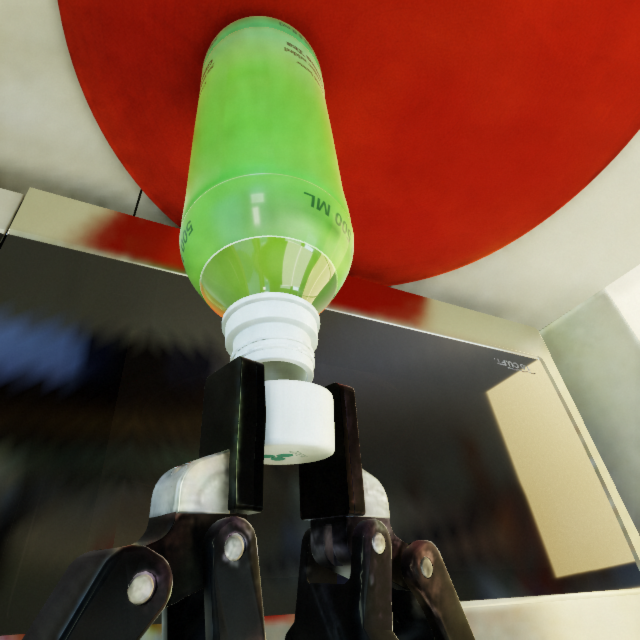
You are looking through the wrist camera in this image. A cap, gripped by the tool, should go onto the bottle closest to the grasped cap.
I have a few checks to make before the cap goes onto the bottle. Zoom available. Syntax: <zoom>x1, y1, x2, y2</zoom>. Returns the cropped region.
<zoom>200, 340, 360, 500</zoom>
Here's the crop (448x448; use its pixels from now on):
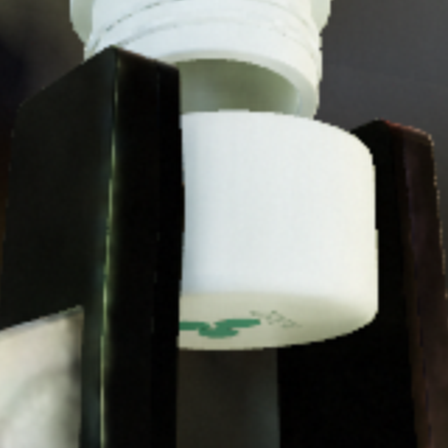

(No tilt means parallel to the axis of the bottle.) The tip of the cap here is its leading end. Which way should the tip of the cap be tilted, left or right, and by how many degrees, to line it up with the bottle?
Left, 3 degrees

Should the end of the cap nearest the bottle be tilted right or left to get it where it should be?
left

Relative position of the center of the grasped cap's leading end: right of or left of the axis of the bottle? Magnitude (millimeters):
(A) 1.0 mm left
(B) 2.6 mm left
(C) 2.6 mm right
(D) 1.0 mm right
C

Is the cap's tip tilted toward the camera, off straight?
Yes.

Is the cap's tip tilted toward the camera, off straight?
Yes.

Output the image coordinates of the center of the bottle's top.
[205, 110]

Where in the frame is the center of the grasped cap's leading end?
[231, 157]

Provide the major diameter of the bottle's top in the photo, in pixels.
230 px

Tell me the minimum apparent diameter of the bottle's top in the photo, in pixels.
115 px

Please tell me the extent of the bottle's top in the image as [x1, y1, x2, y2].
[88, 48, 318, 164]

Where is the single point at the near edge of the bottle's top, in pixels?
[201, 48]

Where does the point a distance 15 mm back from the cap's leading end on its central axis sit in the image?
[230, 300]

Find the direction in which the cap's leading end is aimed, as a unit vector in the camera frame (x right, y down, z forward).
[-0.03, -0.88, 0.47]

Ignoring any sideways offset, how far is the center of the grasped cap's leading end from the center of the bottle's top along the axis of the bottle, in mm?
5.9 mm

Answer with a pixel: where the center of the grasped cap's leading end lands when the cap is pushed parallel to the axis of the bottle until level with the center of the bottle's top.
[229, 108]

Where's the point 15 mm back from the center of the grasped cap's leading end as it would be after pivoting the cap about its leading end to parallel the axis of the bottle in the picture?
[238, 292]
